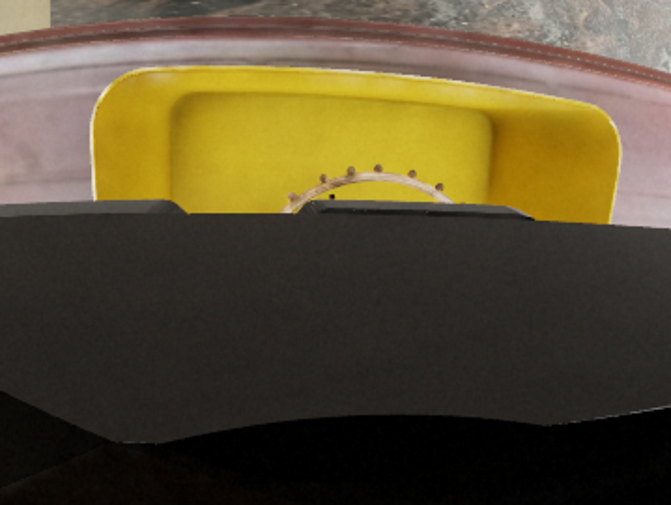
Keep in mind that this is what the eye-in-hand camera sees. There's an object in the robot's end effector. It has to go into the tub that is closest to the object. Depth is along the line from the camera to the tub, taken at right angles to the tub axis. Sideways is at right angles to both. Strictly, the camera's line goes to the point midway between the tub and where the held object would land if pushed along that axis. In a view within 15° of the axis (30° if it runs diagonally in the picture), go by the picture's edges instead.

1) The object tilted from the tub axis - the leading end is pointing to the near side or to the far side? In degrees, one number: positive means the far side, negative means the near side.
-1
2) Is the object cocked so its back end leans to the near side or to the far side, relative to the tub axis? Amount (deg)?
far side, 1°
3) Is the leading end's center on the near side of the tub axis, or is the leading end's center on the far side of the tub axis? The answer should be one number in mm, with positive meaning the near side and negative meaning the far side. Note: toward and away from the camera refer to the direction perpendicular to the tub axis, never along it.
-4
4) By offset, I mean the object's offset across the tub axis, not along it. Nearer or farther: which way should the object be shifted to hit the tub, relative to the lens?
Nearer
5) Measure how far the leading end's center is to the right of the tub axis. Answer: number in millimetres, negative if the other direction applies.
-6
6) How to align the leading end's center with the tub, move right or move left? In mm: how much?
right, 6 mm
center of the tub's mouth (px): (379, 261)
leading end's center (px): (368, 293)
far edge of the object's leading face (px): (420, 380)
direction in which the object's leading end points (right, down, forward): [-0.07, -0.38, 0.92]
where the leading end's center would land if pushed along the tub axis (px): (364, 286)
